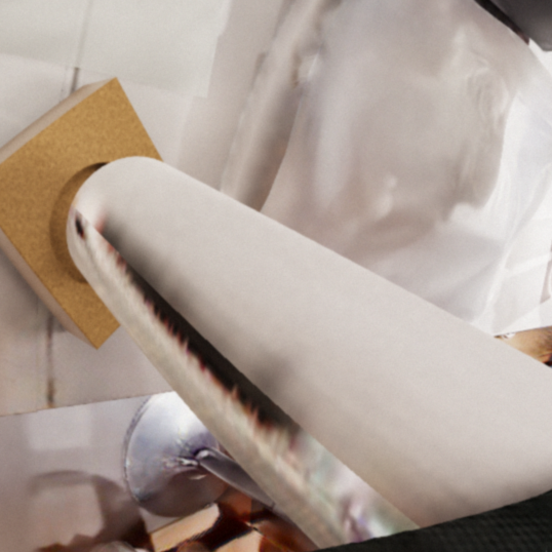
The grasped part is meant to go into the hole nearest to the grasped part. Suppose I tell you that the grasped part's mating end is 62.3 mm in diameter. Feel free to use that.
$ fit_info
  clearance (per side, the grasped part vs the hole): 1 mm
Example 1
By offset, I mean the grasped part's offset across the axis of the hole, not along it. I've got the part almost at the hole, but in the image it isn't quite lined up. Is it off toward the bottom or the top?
top
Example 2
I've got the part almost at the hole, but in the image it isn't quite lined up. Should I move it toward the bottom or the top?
bottom
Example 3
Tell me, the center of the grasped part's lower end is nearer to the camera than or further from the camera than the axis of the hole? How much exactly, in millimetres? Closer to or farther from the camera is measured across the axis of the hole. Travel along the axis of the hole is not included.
Nearer, 6.9 mm
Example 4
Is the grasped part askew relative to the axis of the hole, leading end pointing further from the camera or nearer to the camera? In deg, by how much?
Further, 5°
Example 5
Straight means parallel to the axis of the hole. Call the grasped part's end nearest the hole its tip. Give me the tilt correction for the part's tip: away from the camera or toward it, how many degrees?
Toward the camera, 5°
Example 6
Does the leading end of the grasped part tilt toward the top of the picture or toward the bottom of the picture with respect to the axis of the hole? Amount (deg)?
Up, 12°
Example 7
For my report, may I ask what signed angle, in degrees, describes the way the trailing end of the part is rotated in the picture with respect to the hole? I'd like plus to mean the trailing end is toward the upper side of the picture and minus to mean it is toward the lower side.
-12°
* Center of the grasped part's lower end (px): (131, 224)
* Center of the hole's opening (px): (107, 225)
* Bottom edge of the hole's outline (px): (95, 288)
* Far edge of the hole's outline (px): (159, 236)
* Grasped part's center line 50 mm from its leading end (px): (175, 261)
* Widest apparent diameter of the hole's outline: 127 px
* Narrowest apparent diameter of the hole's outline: 110 px
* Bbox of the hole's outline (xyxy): [49, 161, 160, 288]
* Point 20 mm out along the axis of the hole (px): (124, 229)
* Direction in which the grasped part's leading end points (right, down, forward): [-0.67, -0.38, 0.64]
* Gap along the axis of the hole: 37.6 mm
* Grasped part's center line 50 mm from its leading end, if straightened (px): (192, 236)
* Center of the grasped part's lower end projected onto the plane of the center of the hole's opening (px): (96, 217)
